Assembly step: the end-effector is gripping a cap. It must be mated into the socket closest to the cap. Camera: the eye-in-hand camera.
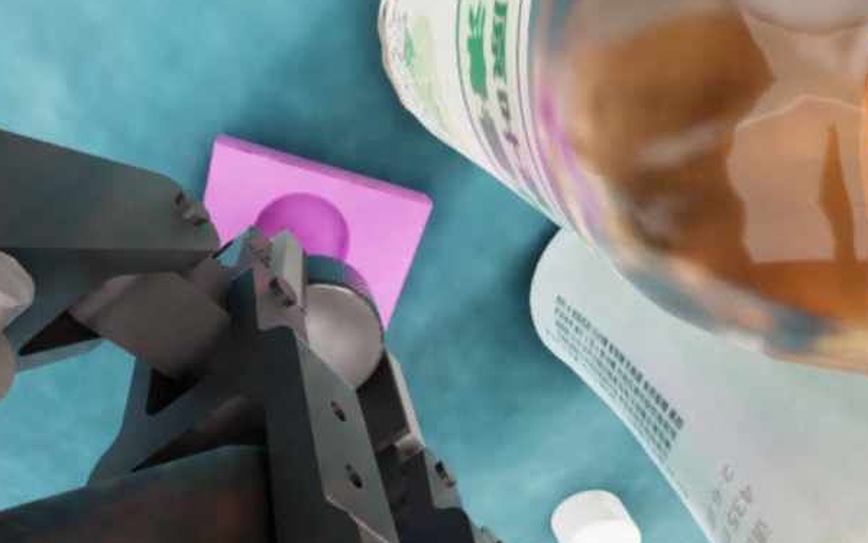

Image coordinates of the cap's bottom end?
[314, 313]
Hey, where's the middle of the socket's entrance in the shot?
[300, 241]
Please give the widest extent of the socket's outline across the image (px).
98 px
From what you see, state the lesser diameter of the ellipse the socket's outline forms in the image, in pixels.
94 px
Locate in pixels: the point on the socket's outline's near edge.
[300, 192]
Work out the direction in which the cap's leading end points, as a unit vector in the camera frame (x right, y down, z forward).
[-0.07, -0.45, 0.89]
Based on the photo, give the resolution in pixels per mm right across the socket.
3.2
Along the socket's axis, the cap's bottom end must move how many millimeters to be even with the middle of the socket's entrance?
49.4 mm
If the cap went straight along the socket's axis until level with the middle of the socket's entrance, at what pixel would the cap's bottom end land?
[312, 245]
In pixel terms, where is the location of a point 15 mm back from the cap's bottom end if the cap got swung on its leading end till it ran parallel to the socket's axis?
[314, 343]
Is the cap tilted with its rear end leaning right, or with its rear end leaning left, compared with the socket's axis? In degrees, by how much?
right, 2°
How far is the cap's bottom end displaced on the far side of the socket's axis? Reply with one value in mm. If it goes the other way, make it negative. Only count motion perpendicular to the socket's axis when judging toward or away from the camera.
+1.2
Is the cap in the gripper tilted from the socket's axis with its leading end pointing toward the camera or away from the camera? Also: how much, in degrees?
away, 2°
